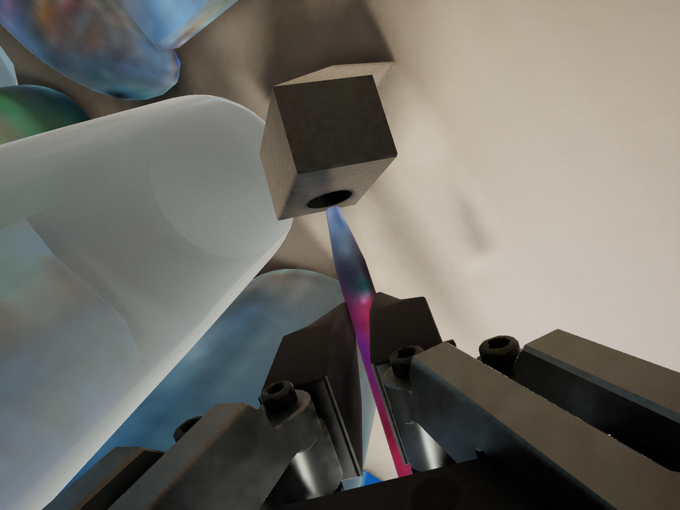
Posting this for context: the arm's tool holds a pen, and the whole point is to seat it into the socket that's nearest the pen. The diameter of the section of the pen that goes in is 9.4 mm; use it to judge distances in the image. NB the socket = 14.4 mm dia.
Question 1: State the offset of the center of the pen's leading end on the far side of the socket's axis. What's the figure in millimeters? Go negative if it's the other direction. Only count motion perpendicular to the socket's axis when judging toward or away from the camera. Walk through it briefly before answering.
Leading end at (332,208), socket at (329,199)
Gap along the axis ≈ 3.2 mm
Pushed straight in, it lands at (329,199)
Its miss has a component of 0.3 px nearer to the camera
Scale that way ≈ 0.87 px/mm
Offset = 0.3 / 0.87 = 0.3 mm
Answer: -0.3
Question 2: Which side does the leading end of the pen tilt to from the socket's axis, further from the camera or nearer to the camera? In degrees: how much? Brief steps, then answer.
If it were straight, the pen would be seen about 76° from end-on
It's seen about 73° from end-on
Its rear end leans 76 - 73 = 3° nearer to the camera, so its leading end points further from the camera
Answer: 3° further
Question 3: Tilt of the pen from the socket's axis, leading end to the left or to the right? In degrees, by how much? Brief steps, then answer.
Leading end at (332,208)
30 mm back along its center line: (361,302)
If it were straight, that would be at (360,303)
The difference has a component of 2.1 px to the right
At about 3.39 px/mm, that's 2.1 / 3.39 = 0.6 mm
Its rear end leans asin(0.6 / 30) = 1° that way, so its leading end points to the left
Answer: 1° left
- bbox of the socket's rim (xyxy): [306, 190, 352, 208]
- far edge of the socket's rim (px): (331,205)
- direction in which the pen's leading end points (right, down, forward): [-0.29, -0.93, 0.20]
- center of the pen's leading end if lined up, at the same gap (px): (332,209)
